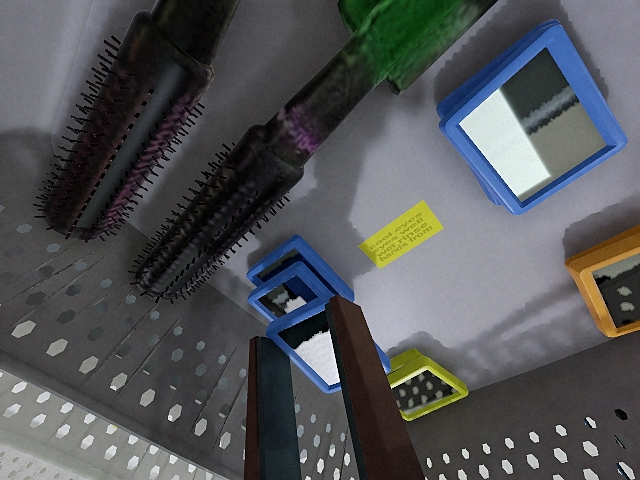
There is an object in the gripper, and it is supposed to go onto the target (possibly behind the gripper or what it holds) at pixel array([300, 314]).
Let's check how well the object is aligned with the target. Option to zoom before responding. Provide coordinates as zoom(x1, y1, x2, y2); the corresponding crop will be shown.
zoom(210, 180, 470, 440)
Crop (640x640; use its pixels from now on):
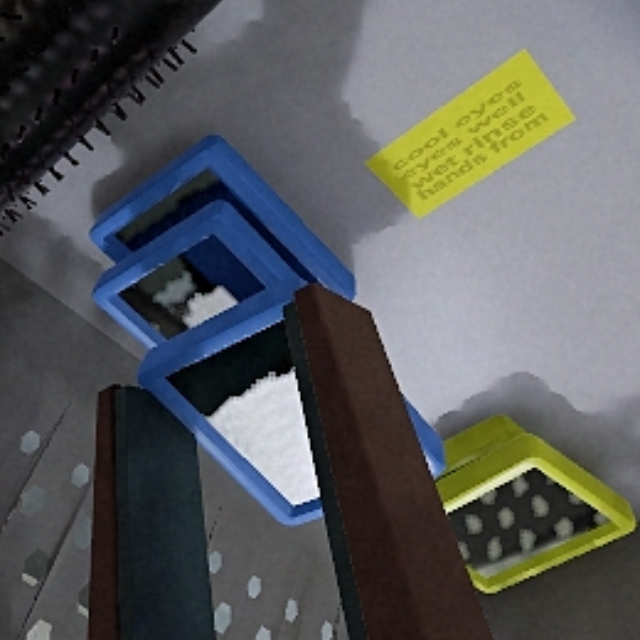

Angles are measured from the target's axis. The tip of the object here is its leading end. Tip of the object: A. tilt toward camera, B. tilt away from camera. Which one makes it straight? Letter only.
A

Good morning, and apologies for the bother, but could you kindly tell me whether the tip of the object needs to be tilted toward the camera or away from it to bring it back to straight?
Toward

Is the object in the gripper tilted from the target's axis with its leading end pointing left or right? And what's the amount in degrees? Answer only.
Right, 2°

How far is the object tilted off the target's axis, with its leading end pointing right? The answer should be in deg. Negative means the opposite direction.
2

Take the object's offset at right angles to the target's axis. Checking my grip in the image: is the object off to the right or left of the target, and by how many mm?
Right, 17.5 mm

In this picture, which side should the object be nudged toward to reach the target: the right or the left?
It should be nudged toward the left.

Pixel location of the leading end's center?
(293, 398)

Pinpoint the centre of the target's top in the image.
(223, 331)

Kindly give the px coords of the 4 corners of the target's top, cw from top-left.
(83, 294), (217, 212), (361, 367), (228, 426)

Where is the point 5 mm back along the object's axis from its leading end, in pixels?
(290, 417)

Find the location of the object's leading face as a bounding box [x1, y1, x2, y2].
[139, 268, 448, 501]

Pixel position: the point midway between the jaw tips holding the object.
(231, 358)

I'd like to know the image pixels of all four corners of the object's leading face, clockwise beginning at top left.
(139, 352), (299, 268), (448, 444), (289, 501)

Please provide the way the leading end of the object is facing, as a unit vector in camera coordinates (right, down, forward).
[0.14, -0.45, 0.88]

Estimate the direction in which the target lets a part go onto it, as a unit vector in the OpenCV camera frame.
[0.10, -0.48, 0.87]

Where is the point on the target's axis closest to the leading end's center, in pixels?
(210, 389)

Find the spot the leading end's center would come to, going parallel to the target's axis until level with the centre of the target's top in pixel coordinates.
(298, 338)
